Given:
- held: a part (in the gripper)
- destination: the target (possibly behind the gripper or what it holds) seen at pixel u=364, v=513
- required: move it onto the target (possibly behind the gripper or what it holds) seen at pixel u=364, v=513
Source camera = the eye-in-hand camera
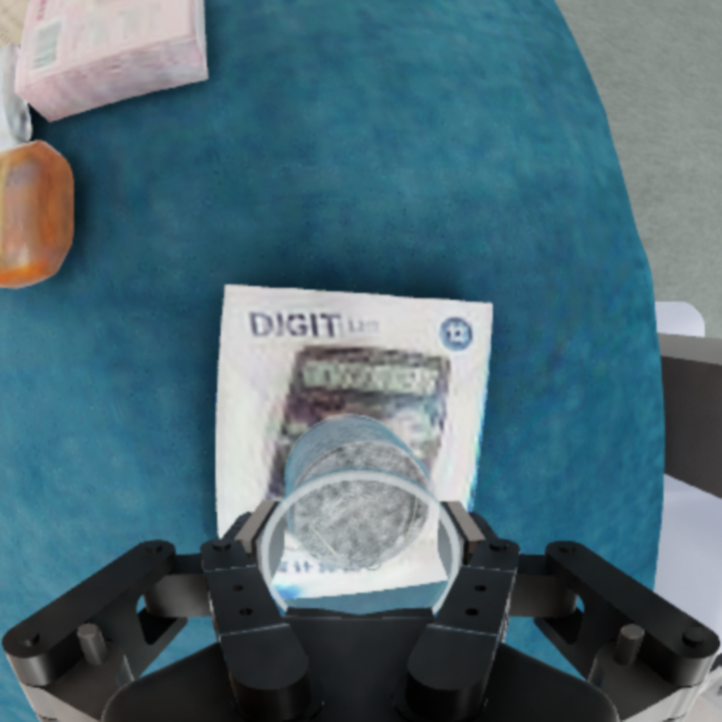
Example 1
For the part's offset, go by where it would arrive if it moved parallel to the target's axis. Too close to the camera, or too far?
Too close.
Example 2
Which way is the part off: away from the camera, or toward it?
toward
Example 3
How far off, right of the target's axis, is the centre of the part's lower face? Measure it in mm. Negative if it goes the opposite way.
-7
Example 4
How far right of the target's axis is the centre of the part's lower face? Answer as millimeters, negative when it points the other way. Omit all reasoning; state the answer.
-7
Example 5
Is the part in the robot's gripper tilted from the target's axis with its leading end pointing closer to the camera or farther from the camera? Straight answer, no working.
farther
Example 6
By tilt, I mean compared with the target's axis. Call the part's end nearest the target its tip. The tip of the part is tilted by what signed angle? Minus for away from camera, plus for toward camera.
-9°
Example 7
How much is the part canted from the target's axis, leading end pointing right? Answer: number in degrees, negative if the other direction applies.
9
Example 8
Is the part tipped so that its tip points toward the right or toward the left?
Its tip points toward the right.
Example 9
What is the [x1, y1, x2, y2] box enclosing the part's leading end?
[265, 465, 455, 629]
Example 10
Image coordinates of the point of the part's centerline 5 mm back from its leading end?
(360, 563)
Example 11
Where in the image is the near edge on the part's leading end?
(328, 469)
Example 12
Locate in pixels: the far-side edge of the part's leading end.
(388, 626)
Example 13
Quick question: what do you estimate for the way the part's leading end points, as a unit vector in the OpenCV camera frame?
[-0.02, -0.02, 1.00]
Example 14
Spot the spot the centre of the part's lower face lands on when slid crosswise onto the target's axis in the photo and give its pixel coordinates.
(382, 554)
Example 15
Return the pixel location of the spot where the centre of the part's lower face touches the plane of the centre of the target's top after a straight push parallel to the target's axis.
(346, 514)
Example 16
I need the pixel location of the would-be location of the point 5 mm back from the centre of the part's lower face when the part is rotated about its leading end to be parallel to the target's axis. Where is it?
(363, 564)
